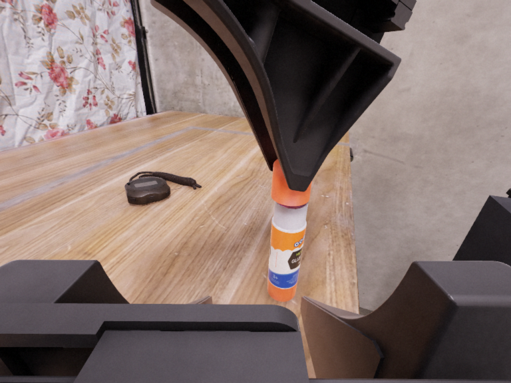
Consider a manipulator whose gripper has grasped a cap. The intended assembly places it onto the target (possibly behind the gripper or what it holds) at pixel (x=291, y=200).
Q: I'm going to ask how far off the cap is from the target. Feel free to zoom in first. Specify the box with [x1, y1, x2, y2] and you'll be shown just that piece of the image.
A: [230, 160, 330, 260]
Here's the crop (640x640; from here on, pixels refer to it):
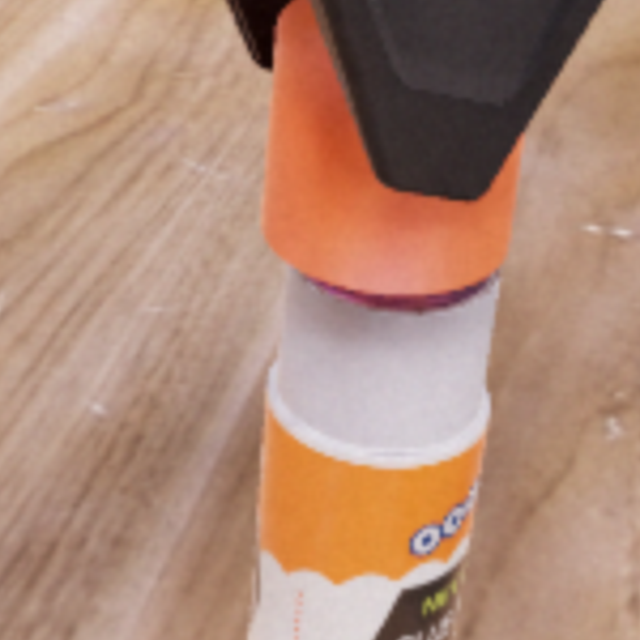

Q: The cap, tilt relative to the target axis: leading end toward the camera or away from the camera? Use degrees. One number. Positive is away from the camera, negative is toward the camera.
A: 1

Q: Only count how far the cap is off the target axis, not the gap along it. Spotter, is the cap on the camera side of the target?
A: Yes

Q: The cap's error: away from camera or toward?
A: Toward the camera.
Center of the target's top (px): (393, 256)
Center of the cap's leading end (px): (383, 230)
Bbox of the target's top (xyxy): [286, 205, 502, 313]
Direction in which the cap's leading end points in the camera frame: [-0.03, 0.87, 0.49]
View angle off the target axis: 60 degrees
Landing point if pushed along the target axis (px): (378, 281)
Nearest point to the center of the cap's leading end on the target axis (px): (398, 206)
